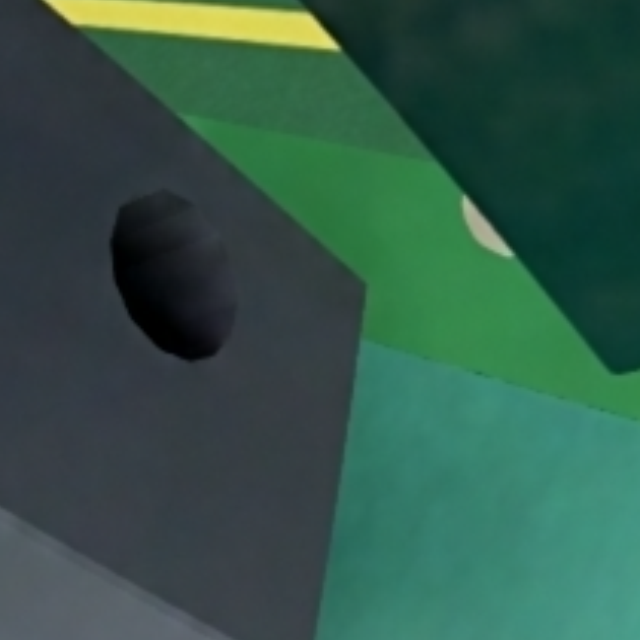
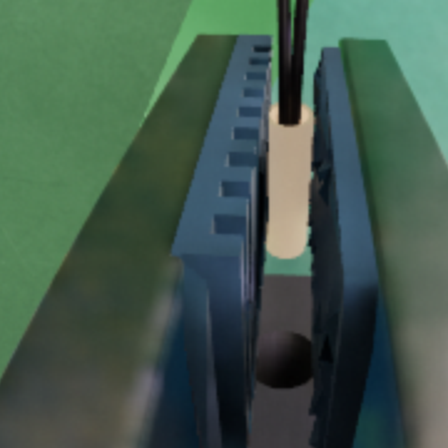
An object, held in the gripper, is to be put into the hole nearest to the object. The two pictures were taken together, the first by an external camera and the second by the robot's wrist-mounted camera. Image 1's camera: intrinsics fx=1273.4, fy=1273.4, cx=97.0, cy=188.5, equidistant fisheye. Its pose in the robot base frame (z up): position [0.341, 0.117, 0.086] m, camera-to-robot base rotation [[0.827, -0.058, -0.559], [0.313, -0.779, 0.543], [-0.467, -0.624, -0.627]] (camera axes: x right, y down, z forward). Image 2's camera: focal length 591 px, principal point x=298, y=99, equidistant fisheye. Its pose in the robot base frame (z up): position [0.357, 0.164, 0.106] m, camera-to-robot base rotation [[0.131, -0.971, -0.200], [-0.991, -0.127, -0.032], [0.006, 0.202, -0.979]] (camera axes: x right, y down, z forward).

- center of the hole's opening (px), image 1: x=176, y=273
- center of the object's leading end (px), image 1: x=482, y=217
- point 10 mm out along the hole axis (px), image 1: x=298, y=227
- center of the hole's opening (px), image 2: x=283, y=359
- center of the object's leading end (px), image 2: x=285, y=249
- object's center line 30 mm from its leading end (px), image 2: x=291, y=61
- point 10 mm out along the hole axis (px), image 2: x=283, y=319
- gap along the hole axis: 20.1 mm
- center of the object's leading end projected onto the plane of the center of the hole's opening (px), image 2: x=283, y=337
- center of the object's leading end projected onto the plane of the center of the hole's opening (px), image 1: x=220, y=308

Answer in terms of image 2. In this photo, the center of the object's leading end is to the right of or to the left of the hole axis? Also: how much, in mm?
0.0 mm

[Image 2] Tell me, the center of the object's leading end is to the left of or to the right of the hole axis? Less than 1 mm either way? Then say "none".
none

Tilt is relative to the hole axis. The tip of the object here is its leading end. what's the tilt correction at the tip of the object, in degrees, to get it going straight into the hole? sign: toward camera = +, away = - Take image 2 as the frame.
+5°

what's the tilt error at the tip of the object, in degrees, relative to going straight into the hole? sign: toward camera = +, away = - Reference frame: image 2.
-5°

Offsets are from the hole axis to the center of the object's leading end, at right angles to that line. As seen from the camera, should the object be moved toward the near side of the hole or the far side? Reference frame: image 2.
near

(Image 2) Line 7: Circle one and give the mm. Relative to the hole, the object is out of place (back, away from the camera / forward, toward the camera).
Back, away from the camera, 4.4 mm

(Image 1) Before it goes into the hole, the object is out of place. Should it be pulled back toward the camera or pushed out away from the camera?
Pulled back
